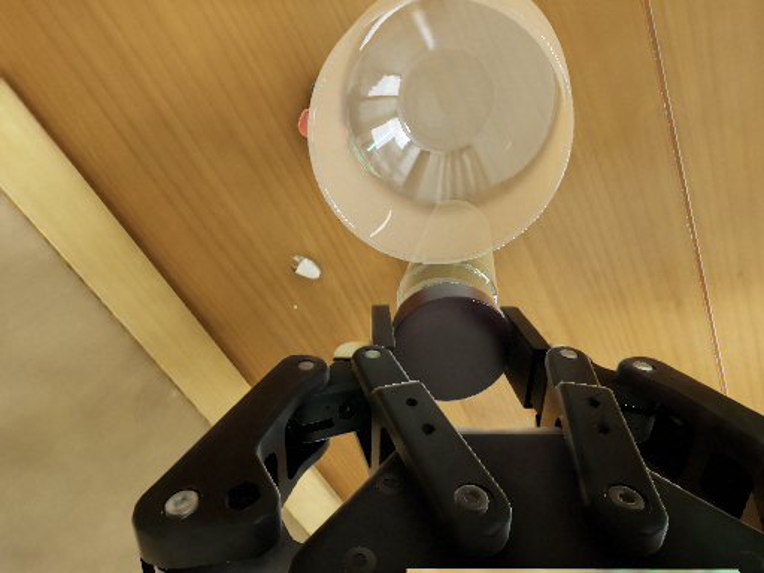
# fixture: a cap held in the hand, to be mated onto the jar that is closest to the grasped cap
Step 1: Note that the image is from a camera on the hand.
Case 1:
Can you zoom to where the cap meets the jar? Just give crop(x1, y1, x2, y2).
crop(330, 240, 520, 430)
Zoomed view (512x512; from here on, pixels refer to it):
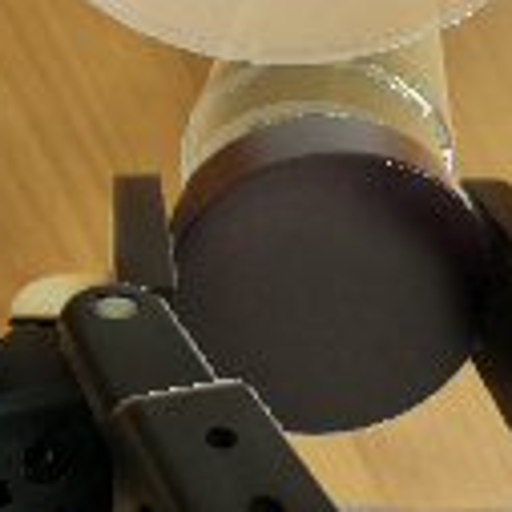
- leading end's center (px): (313, 256)
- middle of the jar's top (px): (312, 216)
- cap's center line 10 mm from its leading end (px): (326, 296)
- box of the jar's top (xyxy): [181, 101, 448, 319]
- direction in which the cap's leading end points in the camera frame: [-0.03, -0.42, 0.91]
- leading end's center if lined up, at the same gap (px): (310, 242)
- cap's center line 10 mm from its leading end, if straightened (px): (310, 301)
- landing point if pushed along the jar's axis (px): (315, 229)
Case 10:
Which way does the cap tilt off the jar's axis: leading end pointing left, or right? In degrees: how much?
left, 11°
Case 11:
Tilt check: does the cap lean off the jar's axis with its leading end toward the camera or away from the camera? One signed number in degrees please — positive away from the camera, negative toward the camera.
5
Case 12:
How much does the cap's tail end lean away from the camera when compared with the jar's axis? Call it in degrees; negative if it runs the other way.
-5
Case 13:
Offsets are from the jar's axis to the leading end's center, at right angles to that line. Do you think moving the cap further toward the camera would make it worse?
No
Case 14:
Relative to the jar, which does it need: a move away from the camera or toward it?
toward
